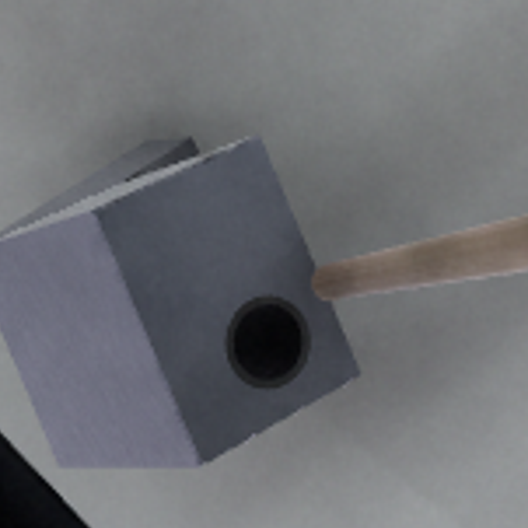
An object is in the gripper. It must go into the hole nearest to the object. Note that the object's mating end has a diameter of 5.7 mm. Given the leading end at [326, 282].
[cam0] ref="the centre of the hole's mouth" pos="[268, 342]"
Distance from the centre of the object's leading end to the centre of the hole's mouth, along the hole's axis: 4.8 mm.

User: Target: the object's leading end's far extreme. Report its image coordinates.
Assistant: [343, 280]
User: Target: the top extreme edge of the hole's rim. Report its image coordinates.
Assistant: [263, 304]
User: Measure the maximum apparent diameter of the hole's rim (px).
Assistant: 76 px
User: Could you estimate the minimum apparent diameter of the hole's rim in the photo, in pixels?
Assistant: 68 px
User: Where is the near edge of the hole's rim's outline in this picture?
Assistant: [233, 347]
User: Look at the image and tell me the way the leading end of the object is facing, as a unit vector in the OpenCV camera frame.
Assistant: [-0.55, 0.24, 0.80]
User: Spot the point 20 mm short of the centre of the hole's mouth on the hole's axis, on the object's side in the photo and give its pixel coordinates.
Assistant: [334, 333]
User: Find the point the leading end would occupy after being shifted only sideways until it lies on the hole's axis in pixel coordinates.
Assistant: [283, 340]
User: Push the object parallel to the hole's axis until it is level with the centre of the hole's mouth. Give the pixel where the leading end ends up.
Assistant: [311, 285]
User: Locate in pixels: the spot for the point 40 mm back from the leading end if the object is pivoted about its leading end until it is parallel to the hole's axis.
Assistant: [478, 254]
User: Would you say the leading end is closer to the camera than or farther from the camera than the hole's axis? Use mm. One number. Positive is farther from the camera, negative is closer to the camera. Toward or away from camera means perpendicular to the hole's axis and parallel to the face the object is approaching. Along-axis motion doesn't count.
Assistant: 7.3
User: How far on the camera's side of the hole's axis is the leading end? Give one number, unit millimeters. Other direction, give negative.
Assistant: -7.3
